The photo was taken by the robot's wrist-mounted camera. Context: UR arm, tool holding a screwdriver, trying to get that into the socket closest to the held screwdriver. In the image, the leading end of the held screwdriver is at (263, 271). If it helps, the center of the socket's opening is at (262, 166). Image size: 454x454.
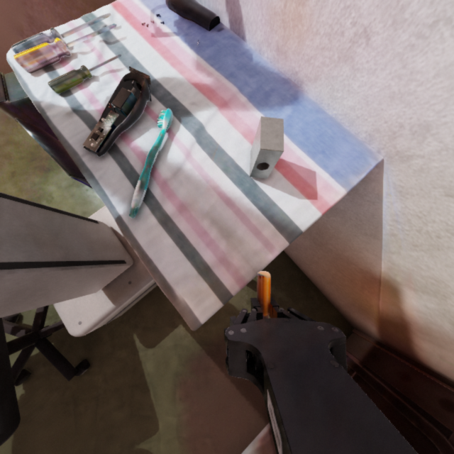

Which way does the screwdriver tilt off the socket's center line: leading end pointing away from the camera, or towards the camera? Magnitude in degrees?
15° towards

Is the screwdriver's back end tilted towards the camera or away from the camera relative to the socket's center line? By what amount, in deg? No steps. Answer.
15° away

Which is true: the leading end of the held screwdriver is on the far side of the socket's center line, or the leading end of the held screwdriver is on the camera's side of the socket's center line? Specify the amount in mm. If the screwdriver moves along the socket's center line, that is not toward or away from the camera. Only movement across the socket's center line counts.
2.0 mm to the far side

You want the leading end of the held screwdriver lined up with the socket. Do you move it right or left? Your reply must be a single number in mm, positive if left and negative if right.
3.4

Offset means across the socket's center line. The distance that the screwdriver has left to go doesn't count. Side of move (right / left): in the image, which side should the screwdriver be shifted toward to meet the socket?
Left

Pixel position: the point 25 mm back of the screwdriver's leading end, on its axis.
(263, 293)

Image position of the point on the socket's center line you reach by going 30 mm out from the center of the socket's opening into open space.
(262, 187)

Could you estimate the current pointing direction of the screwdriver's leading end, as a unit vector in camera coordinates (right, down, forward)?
[-0.01, -1.00, -0.04]

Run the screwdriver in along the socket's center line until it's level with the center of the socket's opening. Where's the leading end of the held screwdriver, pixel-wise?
(265, 167)

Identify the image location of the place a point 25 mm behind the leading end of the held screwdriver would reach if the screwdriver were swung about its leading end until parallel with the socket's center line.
(263, 295)
